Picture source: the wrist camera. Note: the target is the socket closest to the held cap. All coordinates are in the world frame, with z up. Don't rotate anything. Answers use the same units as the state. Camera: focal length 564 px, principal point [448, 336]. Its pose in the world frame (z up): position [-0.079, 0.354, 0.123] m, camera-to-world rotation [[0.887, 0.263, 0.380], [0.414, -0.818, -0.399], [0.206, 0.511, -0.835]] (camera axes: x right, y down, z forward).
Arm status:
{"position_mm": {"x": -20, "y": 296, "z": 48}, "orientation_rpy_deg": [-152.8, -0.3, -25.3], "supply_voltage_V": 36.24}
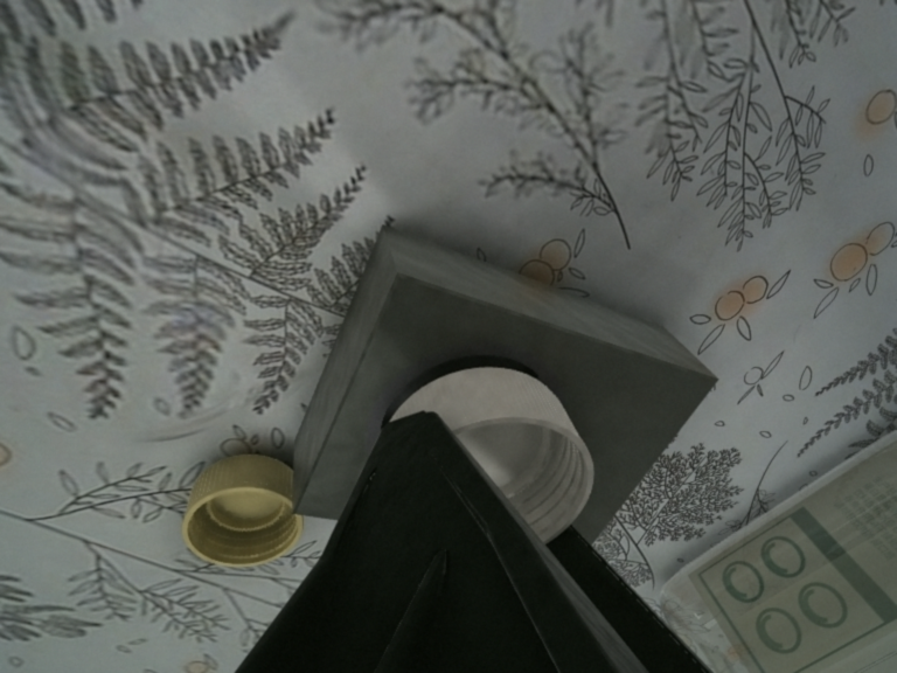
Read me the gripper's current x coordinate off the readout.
-20 mm

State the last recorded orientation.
[-152.8, -0.3, -25.3]

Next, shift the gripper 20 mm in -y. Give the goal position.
{"x": -20, "y": 276, "z": 48}

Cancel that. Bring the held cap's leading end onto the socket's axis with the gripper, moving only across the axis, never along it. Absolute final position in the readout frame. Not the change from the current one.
{"x": -17, "y": 292, "z": 48}
